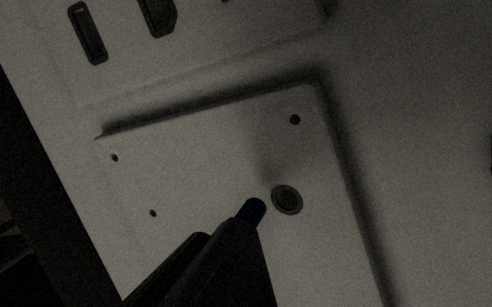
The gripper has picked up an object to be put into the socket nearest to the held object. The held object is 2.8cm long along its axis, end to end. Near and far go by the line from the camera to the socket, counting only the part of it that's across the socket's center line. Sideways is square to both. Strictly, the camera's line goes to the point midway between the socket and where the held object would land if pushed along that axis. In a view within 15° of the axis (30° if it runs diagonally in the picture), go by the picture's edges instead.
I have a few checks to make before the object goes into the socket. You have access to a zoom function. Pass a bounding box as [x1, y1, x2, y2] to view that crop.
[230, 160, 340, 270]
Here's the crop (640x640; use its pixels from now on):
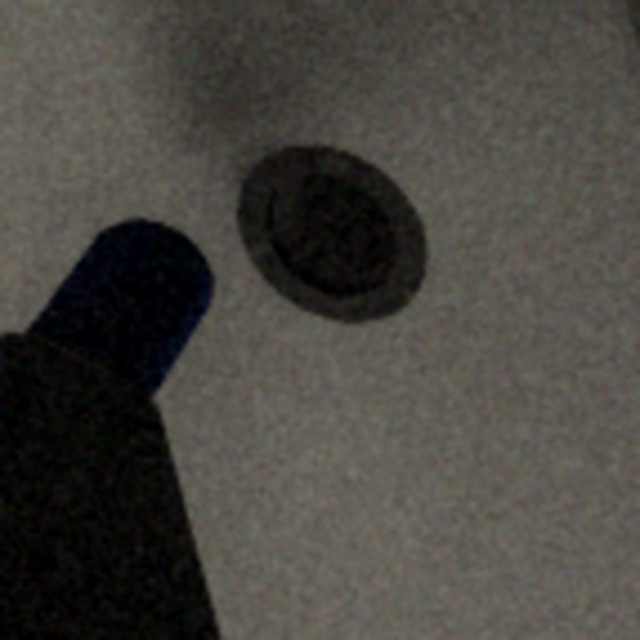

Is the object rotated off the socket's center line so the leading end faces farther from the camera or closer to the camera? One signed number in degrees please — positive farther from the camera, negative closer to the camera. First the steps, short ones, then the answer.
Leading end at [150, 275]
10 mm back along its center line: [95, 356]
If it were straight, that would be at [74, 362]
The difference has a component of 17.0 px closer to the camera
At about 12.46 px/mm, that's 17.0 / 12.46 = 1.4 mm
Its rear end leans asin(1.4 / 10) = 8° that way, so its leading end points farther from the camera
Answer: 8

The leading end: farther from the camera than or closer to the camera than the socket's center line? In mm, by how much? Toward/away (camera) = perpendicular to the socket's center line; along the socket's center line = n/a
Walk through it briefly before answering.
Leading end at [150, 275], socket at [330, 235]
Gap along the axis ≈ 9.0 mm
Pushed straight in, it lands at [212, 204]
Its miss has a component of 51.2 px farther from the camera
Scale that way ≈ 12.23 px/mm
Offset = 51.2 / 12.23 = 4.2 mm
Answer: Farther, 4.2 mm
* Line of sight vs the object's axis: 34 degrees
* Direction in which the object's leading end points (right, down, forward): [0.34, -0.36, 0.87]
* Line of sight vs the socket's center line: 39 degrees
